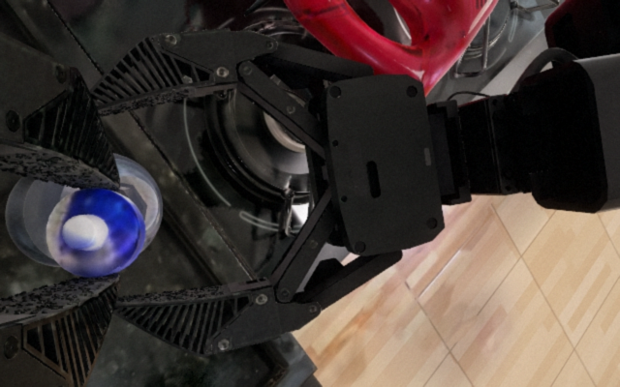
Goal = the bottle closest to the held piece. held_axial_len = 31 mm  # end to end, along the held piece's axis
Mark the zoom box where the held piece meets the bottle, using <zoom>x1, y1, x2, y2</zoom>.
<zoom>0, 140, 210, 350</zoom>
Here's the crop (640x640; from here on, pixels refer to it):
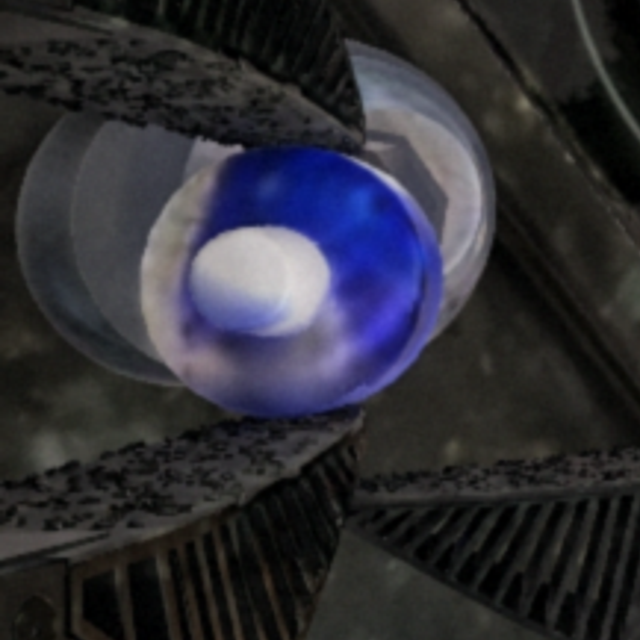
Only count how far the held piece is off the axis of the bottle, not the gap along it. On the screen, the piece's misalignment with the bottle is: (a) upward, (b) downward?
(b) downward
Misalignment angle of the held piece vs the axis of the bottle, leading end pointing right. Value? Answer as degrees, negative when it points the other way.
25
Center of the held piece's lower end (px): (312, 281)
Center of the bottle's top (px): (350, 220)
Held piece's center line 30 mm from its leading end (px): (243, 279)
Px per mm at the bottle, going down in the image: 8.2
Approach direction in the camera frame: [-0.53, 0.05, 0.85]
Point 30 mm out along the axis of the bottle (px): (416, 213)
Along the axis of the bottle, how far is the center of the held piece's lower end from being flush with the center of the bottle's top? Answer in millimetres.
Can't tell exactly from nearly end-on: roughly 0 to 16 mm. A side view would settle it.
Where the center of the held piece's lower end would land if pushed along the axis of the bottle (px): (298, 280)
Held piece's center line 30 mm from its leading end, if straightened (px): (378, 283)
